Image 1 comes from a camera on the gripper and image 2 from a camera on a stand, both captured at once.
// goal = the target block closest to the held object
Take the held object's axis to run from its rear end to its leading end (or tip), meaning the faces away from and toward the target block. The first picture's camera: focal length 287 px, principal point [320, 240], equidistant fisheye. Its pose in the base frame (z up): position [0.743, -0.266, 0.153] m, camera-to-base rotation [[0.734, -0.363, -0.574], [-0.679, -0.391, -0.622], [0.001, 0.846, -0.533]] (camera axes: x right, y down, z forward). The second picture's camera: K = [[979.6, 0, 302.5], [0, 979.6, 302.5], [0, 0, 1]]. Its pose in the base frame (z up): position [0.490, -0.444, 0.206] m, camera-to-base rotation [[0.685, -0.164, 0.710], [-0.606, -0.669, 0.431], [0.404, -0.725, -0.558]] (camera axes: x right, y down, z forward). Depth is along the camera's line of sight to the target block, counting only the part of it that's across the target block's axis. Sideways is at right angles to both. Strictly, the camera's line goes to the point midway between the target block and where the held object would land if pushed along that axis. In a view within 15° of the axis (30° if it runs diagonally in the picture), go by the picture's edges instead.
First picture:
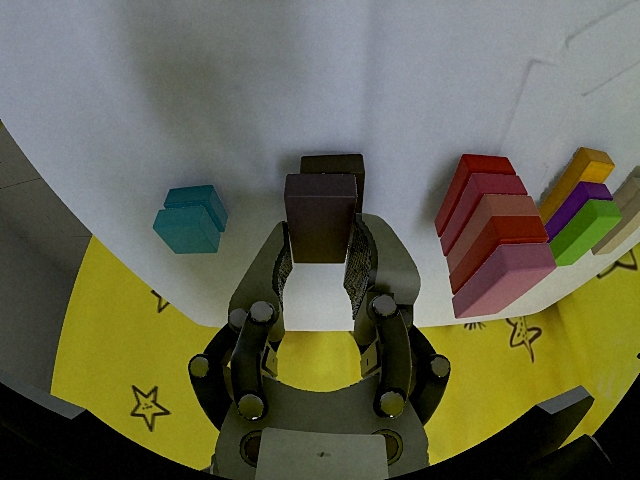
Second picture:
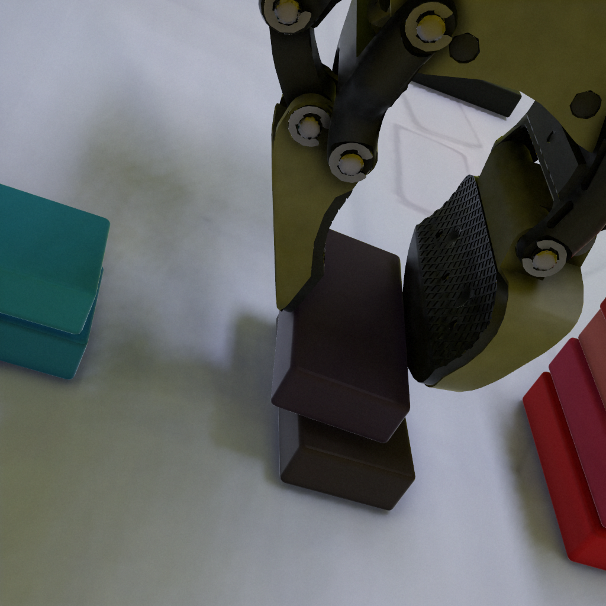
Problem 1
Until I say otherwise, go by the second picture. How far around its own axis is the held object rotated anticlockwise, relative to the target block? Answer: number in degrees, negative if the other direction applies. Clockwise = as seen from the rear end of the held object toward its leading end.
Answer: -4

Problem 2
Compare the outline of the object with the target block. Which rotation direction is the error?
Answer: Clockwise

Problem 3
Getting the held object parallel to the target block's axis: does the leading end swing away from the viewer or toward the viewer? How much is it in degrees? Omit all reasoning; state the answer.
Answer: 1° toward

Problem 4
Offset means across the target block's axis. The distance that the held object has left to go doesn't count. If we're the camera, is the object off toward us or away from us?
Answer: away from us

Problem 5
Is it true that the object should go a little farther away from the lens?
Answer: No
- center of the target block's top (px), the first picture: [334, 213]
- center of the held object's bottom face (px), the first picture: [319, 214]
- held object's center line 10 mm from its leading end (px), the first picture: [319, 231]
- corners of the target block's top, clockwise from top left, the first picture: [298, 173], [366, 171], [359, 243], [310, 244]
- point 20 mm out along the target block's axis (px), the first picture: [335, 247]
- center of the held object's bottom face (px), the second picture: [330, 341]
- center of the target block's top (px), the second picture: [350, 374]
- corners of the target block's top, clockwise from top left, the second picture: [292, 283], [391, 315], [419, 481], [299, 448]
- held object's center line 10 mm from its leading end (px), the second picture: [347, 313]
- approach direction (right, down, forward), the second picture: [-0.40, 0.73, 0.56]
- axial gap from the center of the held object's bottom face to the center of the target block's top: 4.1 mm
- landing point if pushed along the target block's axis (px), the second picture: [323, 352]
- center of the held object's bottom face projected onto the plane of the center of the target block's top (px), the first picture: [319, 208]
